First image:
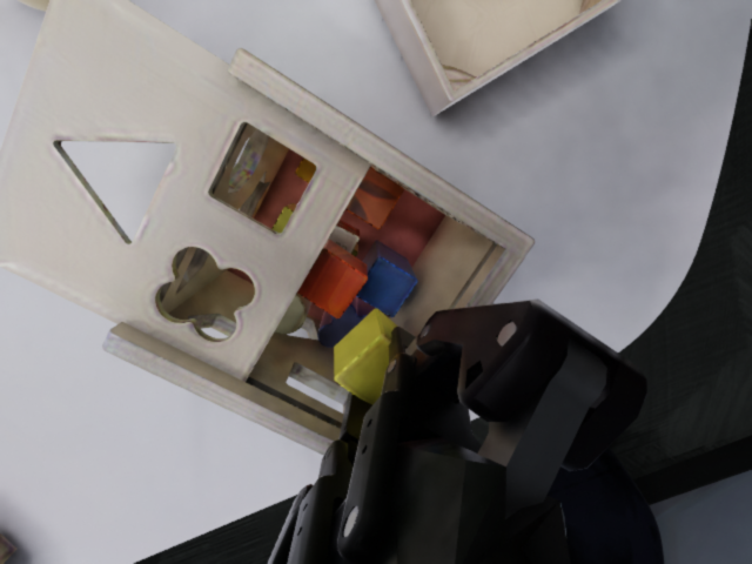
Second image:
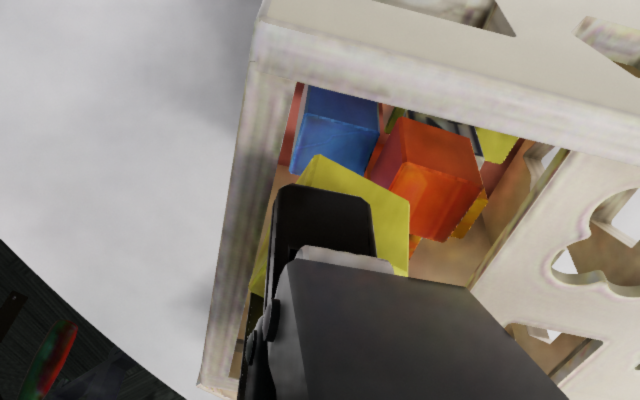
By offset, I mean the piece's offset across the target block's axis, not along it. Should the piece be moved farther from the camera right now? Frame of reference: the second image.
Yes
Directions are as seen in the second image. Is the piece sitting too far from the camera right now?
No
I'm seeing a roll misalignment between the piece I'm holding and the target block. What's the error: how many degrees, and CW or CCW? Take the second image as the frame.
13° CW
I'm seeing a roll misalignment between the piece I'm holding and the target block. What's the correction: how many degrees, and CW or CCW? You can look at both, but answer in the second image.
13° CCW
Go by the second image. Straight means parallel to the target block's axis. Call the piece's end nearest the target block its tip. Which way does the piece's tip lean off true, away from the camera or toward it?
Away
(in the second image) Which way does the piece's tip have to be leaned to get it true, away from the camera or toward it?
Toward
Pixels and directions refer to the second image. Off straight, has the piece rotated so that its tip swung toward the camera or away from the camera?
Away from the camera
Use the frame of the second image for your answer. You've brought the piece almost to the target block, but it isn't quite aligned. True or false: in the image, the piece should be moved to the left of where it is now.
True
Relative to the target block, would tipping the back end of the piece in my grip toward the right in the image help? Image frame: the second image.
Yes
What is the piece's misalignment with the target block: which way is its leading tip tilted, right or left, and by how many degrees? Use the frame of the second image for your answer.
Right, 5 degrees
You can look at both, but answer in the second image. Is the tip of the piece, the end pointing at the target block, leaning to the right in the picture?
Yes
